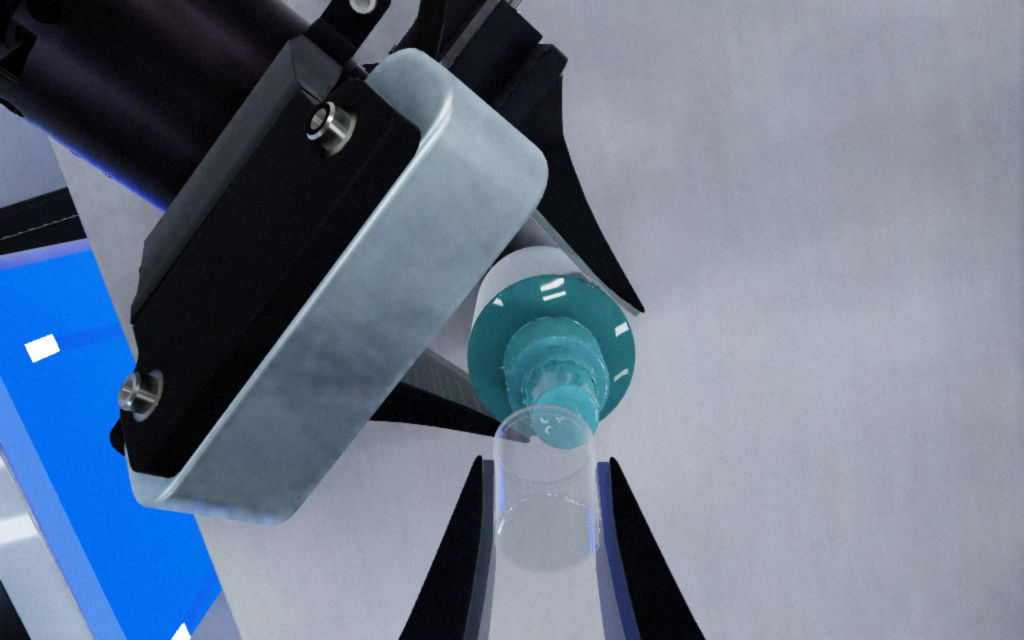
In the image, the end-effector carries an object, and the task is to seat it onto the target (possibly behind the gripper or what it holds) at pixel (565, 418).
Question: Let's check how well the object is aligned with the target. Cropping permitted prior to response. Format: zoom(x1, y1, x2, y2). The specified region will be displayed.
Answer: zoom(430, 340, 710, 620)
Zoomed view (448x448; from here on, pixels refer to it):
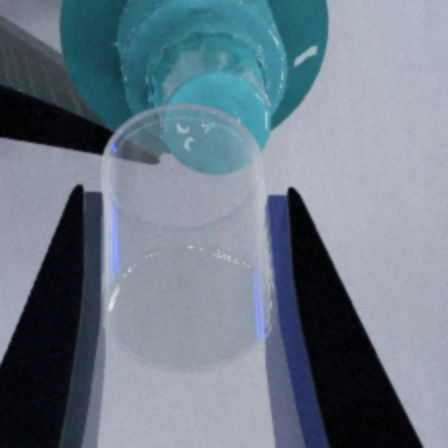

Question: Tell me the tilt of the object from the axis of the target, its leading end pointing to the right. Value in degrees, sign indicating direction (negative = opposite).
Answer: 3

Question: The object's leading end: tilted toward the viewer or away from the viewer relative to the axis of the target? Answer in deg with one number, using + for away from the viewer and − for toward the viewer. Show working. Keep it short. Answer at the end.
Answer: Leading end at [181, 169]
20 mm back along its center line: [187, 281]
If it were straight, that would be at [189, 239]
The difference has a component of 44.2 px away from the viewer
At about 8.23 px/mm, that's 44.2 / 8.23 = 5.4 mm
Its back end leans asin(5.4 / 20) = 16° that way, so its leading end points toward the viewer
So: -16

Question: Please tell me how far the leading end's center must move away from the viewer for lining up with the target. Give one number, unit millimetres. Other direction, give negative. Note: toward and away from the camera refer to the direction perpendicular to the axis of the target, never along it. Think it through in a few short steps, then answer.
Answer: Leading end at [181, 169], target at [217, 125]
Gap along the axis ≈ 6.3 mm
Pushed straight on, it lands at [179, 150]
Its miss has a component of 19.3 px away from the viewer
Scale that way ≈ 7.1 px/mm
Offset = 19.3 / 7.1 = 2.7 mm
So: -2.7
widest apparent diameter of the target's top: 110 px
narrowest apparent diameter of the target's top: 103 px
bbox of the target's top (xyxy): [162, 72, 271, 176]
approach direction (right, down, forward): [0.00, -0.22, 0.97]
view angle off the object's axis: 39 deg
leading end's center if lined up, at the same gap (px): [220, 142]
